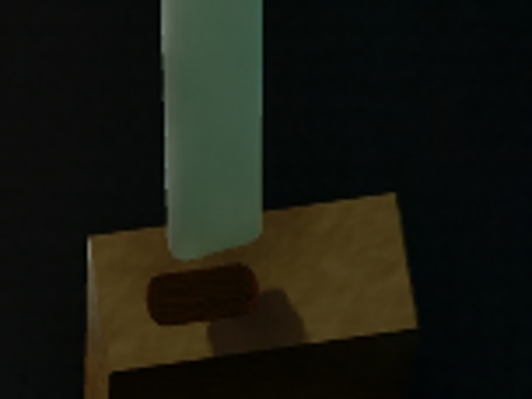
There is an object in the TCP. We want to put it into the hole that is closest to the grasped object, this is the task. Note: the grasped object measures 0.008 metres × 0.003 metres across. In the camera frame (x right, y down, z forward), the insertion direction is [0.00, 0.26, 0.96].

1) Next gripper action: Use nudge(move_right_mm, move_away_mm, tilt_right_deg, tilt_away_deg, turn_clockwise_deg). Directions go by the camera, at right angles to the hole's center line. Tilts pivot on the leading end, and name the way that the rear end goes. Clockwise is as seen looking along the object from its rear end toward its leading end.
nudge(-0.5, -4.3, 3, -15, 9)
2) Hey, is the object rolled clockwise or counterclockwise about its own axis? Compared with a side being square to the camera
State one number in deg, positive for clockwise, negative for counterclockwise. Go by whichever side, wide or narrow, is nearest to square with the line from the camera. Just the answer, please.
-18
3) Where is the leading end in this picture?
[214, 236]
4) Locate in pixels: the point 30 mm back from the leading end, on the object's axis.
[211, 44]
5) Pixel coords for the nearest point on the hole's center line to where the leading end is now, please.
[203, 285]
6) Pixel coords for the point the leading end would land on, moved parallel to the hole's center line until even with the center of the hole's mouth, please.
[213, 246]
